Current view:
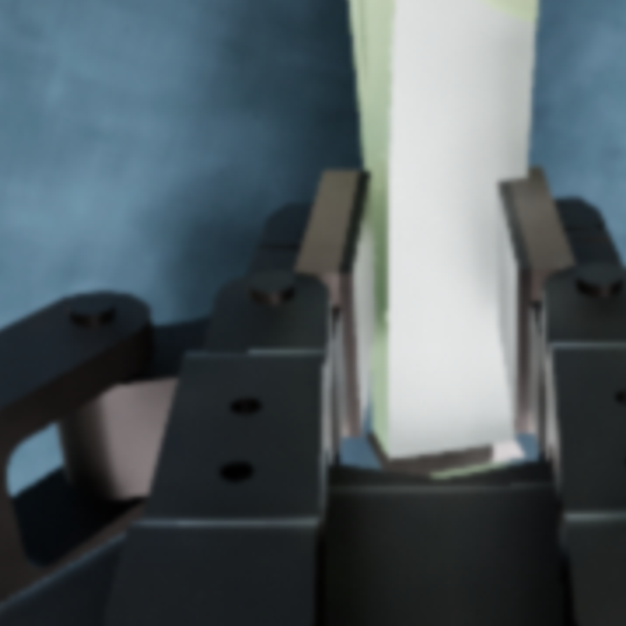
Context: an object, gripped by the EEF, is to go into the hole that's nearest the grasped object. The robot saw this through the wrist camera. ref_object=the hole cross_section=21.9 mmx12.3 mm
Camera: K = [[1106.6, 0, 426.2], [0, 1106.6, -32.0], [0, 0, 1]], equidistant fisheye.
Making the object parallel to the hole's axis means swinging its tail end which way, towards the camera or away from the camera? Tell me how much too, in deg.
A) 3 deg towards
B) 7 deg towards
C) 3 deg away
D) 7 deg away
B
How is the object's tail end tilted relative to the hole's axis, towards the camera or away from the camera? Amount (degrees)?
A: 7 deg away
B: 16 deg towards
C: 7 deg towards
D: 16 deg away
A
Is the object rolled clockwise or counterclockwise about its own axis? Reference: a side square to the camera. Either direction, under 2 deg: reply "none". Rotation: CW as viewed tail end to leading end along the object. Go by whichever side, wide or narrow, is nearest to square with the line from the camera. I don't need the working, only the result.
Counterclockwise
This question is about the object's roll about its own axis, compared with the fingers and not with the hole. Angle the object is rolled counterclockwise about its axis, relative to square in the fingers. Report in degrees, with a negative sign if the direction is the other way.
+15
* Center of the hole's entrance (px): (444, 445)
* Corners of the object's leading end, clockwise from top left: (372, 429), (494, 414), (514, 444), (387, 461)
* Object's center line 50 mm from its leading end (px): (448, 118)
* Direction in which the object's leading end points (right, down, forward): [-0.01, 0.99, 0.12]
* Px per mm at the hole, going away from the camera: 3.9
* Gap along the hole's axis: 3.5 mm
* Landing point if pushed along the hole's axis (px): (442, 454)
